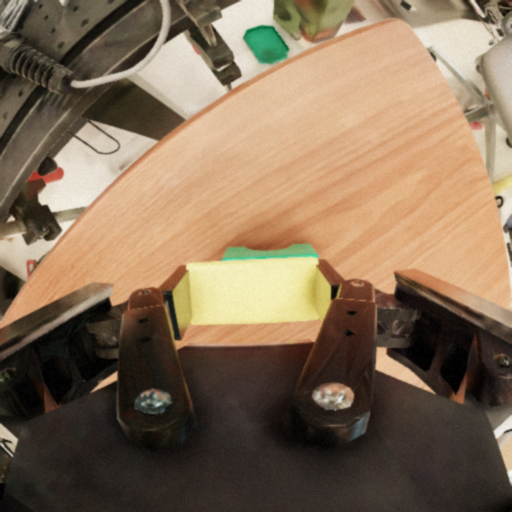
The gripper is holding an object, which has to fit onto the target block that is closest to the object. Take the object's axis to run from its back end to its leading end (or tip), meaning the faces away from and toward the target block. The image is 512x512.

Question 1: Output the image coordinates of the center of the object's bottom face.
(253, 288)

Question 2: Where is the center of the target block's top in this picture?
(271, 278)

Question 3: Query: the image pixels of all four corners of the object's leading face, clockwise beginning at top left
(192, 261), (312, 256), (313, 312), (196, 317)

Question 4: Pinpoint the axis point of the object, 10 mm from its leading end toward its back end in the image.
(252, 291)

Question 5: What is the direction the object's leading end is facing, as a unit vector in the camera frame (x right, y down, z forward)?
[0.01, -0.03, 1.00]

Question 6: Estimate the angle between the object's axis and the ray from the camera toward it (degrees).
9

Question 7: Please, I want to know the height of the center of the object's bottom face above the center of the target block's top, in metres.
0.033

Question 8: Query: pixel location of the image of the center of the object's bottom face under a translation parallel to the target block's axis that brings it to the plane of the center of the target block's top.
(254, 267)

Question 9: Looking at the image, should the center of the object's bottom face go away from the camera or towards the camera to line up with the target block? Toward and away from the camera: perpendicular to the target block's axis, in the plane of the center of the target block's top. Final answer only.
away

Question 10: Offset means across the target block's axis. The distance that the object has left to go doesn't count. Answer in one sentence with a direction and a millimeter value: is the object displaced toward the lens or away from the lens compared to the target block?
It is displaced 8 mm toward the lens.

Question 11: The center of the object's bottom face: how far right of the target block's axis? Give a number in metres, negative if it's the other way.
-0.010

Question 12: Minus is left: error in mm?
-10 mm

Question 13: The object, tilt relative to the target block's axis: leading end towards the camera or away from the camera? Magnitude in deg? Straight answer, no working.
14 deg away
